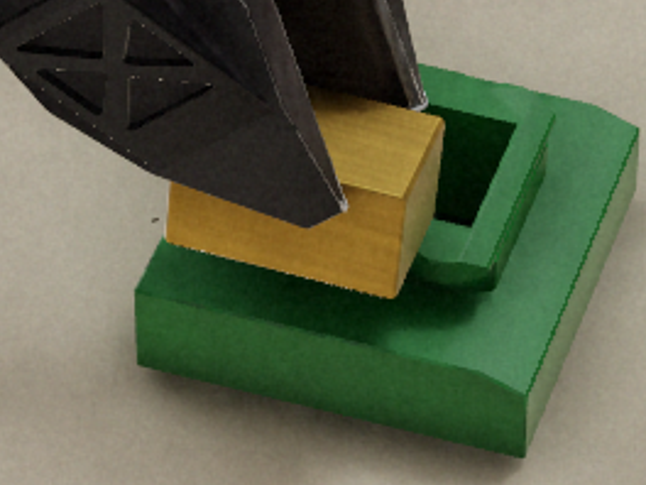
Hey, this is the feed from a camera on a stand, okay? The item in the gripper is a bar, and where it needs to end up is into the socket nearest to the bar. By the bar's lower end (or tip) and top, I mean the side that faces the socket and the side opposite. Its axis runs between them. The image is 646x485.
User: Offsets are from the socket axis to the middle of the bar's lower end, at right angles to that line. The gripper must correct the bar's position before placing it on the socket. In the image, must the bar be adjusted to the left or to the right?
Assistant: To the right

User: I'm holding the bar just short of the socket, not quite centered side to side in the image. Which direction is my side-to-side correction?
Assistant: Rightward.

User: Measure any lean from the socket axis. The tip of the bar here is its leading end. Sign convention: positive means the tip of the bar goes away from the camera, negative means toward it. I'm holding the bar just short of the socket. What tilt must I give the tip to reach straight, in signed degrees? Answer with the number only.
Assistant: 6

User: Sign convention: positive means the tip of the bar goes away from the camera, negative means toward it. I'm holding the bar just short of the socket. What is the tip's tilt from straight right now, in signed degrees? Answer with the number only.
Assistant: -6

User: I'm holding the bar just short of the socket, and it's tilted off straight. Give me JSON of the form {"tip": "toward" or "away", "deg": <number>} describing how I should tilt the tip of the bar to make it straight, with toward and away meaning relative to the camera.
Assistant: {"tip": "away", "deg": 6}

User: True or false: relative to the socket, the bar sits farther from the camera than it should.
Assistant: False

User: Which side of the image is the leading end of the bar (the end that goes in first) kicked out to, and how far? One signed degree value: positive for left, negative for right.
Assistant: 4°

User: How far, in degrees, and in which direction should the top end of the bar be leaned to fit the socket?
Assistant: 4° to the left

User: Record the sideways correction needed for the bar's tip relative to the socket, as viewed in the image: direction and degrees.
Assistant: Right, 4°
